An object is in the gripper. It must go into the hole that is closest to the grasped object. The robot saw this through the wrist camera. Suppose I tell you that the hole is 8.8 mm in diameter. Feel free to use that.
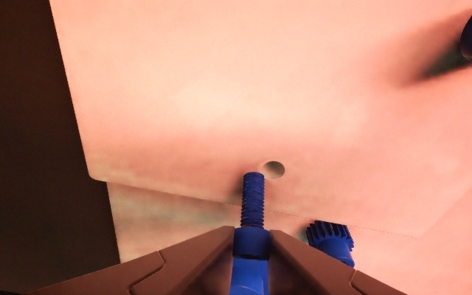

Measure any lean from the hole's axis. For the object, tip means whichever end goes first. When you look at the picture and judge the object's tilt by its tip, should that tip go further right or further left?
The tip should go further left.
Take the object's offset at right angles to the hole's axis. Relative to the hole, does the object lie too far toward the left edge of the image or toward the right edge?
It lies too far toward the left edge.
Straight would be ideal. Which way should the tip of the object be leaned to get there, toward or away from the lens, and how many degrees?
Away from the lens, 25°
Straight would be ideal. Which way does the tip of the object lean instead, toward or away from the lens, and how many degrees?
Toward the lens, 25°
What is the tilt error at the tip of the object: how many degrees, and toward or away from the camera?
25° toward the camera
